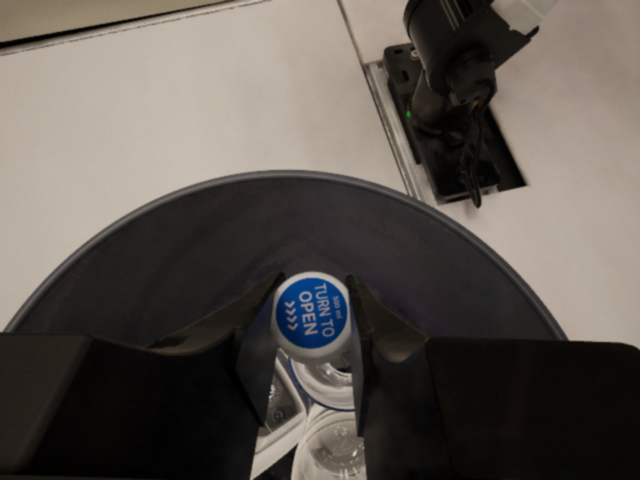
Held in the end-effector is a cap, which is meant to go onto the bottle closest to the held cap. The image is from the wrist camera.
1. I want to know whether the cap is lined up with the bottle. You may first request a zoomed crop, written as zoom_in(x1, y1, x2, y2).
zoom_in(210, 230, 400, 420)
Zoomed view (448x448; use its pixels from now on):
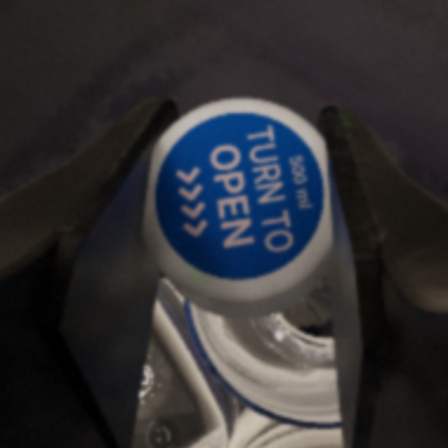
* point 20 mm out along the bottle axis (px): [342, 275]
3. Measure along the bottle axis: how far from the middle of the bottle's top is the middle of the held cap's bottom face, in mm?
Unclear when looking along the axis: about 2 to 18 mm. A look from the side would settle it.
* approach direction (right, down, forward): [0.01, 0.30, 0.95]
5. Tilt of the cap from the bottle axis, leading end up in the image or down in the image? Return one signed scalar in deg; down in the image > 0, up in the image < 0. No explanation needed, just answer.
8
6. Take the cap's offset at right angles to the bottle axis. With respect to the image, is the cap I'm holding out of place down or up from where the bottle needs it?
up
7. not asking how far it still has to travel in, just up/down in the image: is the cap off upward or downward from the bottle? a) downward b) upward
b
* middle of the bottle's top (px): [332, 277]
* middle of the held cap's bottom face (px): [245, 218]
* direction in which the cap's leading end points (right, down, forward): [0.04, 0.43, 0.90]
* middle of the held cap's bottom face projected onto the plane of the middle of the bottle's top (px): [247, 223]
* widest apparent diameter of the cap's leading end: 194 px
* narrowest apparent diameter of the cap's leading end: 190 px
